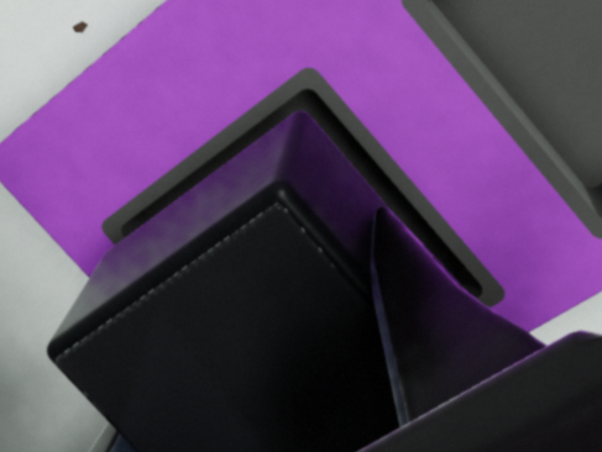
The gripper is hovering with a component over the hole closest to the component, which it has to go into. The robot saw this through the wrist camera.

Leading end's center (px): (289, 285)
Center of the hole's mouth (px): (296, 259)
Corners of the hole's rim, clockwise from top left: (117, 229), (309, 84), (487, 292), (284, 412)
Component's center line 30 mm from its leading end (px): (265, 399)
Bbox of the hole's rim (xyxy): [117, 84, 487, 412]
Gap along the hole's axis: 14 mm
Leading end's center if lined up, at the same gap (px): (286, 302)
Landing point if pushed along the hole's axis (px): (298, 244)
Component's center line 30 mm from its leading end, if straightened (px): (264, 400)
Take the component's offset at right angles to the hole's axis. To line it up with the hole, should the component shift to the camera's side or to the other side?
the other side
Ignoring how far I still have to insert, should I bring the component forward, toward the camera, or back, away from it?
I should bring it back.
